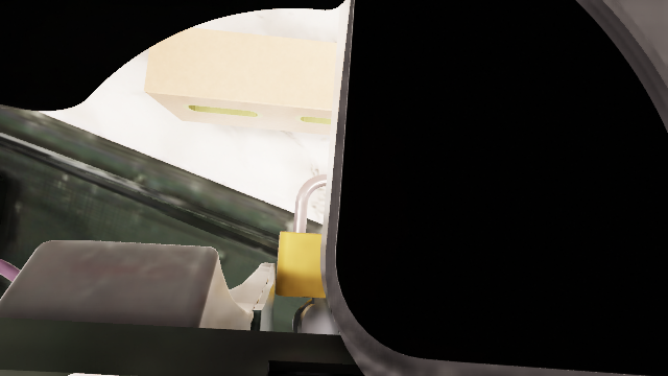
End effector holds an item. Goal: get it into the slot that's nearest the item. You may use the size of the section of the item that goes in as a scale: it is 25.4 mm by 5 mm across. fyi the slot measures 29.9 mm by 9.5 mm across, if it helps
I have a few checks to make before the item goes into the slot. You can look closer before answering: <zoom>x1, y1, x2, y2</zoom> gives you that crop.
<zoom>200, 46, 530, 376</zoom>
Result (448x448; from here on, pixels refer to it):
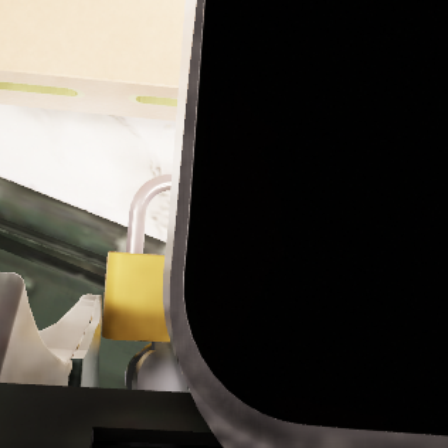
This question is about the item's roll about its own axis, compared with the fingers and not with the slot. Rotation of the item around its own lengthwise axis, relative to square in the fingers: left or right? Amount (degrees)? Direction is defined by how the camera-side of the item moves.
7° right
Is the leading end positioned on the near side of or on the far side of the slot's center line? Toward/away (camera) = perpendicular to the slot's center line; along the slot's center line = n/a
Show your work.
Leading end at (174, 173), slot at (181, 103)
Gap along the axis ≈ 24.6 mm
Pushed straight in, it lands at (181, 93)
Its miss has a component of 9.7 px to the near side
Scale that way ≈ 0.85 px/mm
Offset = 9.7 / 0.85 = 11.4 mm
So: near side
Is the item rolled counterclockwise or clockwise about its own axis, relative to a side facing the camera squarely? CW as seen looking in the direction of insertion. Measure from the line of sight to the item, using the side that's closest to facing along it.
clockwise
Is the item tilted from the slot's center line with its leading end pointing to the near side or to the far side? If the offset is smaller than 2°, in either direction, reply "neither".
neither
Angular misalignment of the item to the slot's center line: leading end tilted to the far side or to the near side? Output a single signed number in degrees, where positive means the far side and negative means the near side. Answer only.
+1
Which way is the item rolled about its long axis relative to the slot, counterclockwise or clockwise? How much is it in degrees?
8° clockwise
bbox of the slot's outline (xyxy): [135, 95, 227, 110]
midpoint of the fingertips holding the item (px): (166, 290)
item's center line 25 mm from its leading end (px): (168, 257)
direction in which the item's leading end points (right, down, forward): [0.07, -0.99, 0.11]
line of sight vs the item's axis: 82°
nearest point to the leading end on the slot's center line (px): (174, 178)
